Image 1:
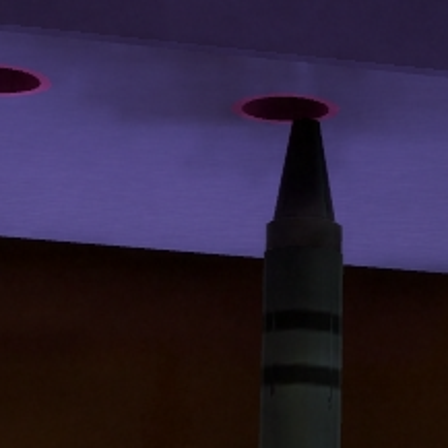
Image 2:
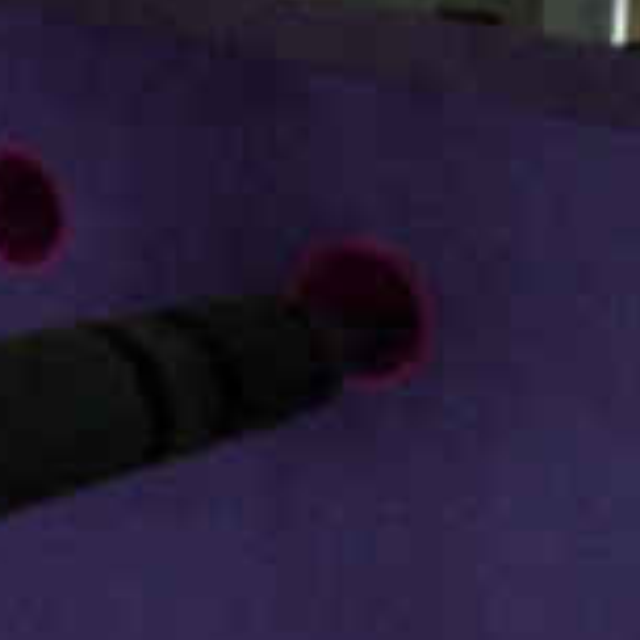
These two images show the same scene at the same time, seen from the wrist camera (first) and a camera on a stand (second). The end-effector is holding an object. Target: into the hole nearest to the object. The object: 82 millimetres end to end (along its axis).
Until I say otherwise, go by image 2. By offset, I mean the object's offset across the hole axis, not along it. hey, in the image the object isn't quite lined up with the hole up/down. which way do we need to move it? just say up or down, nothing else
up

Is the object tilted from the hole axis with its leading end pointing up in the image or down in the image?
Down

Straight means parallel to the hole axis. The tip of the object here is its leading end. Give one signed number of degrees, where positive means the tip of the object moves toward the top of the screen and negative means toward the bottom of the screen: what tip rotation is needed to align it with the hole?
5

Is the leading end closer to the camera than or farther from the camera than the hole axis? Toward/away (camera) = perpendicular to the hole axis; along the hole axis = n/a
Closer

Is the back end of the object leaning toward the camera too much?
Yes

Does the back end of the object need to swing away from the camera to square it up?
Yes

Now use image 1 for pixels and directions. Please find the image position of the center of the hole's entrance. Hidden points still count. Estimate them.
(285, 109)

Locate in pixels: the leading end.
(306, 117)

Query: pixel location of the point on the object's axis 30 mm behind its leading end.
(300, 397)

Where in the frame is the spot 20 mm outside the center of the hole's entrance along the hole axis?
(280, 298)

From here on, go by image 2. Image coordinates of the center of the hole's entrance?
(359, 315)

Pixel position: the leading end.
(386, 331)

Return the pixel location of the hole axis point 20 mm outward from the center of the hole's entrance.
(175, 395)

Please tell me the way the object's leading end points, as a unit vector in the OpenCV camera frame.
[0.63, -0.17, 0.76]

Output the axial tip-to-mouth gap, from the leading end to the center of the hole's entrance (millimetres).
0.6 mm

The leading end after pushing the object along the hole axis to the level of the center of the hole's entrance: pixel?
(390, 329)

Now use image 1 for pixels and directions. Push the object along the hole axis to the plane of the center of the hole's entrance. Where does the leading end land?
(306, 112)

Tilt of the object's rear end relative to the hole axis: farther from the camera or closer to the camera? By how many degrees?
Closer, 5°

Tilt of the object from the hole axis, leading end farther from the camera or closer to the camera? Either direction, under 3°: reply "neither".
Farther
